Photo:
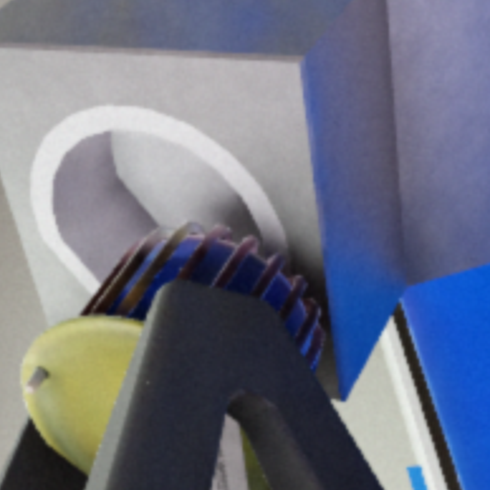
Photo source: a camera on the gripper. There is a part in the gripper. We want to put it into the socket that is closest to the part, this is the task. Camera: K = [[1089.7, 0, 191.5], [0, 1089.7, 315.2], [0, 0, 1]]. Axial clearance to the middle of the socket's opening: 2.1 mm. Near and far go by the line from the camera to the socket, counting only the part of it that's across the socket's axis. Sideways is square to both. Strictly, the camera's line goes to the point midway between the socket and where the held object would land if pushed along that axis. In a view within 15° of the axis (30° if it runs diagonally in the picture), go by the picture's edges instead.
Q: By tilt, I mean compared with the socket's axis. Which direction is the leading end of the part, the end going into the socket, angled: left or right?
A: left
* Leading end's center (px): (227, 299)
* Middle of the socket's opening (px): (155, 237)
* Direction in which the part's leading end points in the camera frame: [0.40, -0.63, 0.66]
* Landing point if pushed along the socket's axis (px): (233, 290)
